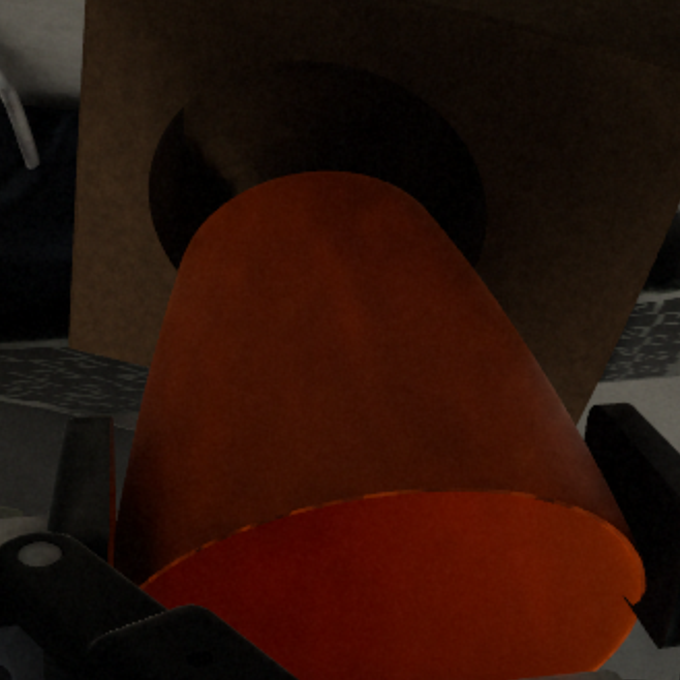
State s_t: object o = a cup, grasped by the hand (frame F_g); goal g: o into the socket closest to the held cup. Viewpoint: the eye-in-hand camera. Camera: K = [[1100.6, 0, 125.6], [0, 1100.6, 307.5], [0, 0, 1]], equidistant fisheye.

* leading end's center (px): (313, 277)
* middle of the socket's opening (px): (314, 215)
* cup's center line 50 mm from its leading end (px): (351, 491)
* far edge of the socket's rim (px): (287, 339)
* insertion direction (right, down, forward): [0.26, -0.63, 0.73]
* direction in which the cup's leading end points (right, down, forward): [0.00, -0.68, 0.73]
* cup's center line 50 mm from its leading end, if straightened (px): (267, 475)
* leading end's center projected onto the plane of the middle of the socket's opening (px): (318, 255)
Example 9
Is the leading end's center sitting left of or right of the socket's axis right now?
right
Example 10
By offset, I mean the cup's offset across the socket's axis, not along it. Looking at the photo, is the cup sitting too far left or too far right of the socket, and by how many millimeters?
Too far right, 2.2 mm
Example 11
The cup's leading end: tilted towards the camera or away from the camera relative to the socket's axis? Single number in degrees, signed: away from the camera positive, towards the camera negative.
-1
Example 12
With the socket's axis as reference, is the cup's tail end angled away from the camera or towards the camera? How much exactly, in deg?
away, 1°
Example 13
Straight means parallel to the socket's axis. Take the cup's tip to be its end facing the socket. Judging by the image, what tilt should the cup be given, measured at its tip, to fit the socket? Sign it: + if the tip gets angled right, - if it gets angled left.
16°
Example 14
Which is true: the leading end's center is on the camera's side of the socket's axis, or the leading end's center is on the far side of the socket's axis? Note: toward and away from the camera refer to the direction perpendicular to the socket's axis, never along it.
far side
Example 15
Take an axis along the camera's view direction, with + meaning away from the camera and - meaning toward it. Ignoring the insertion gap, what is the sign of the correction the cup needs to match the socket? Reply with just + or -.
-
